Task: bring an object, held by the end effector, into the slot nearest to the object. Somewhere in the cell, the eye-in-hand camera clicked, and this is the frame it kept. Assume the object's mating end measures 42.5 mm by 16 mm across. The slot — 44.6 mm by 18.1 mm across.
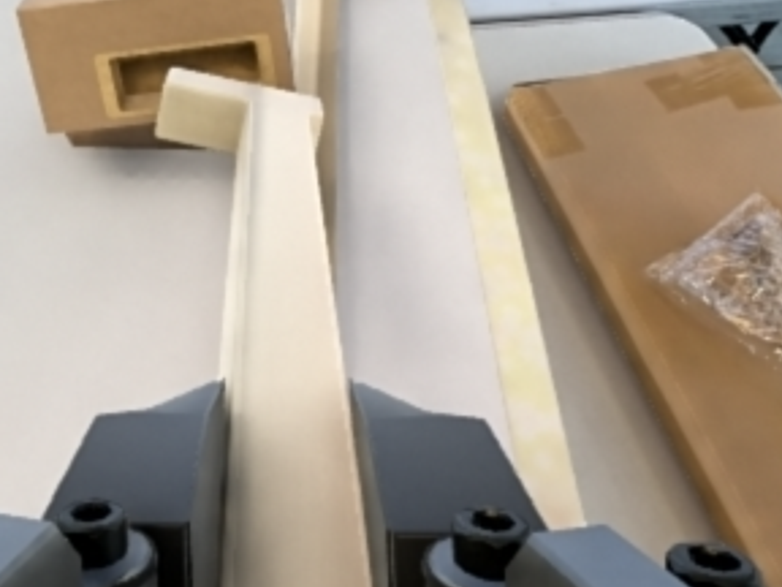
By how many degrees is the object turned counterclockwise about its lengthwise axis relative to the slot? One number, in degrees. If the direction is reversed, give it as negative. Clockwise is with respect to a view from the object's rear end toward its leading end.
-20.0
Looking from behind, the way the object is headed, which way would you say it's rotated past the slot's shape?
Clockwise.
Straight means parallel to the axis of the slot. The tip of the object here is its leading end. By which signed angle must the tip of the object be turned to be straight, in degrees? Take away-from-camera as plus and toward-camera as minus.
-8.3°
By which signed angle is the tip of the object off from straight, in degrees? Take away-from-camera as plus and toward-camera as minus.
+8.3°
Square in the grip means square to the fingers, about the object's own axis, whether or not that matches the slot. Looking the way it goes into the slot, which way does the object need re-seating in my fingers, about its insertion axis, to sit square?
Counterclockwise
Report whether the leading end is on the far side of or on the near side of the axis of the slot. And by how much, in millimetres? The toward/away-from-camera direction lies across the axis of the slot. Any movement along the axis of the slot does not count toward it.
near side, 2 mm
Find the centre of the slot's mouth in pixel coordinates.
(185, 77)
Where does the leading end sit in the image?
(239, 108)
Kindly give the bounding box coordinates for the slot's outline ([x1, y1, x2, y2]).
[107, 40, 264, 112]
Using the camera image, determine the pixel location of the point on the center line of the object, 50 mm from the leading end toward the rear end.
(233, 176)
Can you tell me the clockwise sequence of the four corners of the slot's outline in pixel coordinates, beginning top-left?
(107, 58), (255, 40), (264, 95), (119, 112)
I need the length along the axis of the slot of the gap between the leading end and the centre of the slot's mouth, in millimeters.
19 mm
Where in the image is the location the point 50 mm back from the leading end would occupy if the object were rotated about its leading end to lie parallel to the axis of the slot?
(231, 204)
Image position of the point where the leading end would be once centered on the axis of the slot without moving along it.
(179, 105)
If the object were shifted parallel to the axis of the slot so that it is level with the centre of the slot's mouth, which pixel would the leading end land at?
(242, 79)
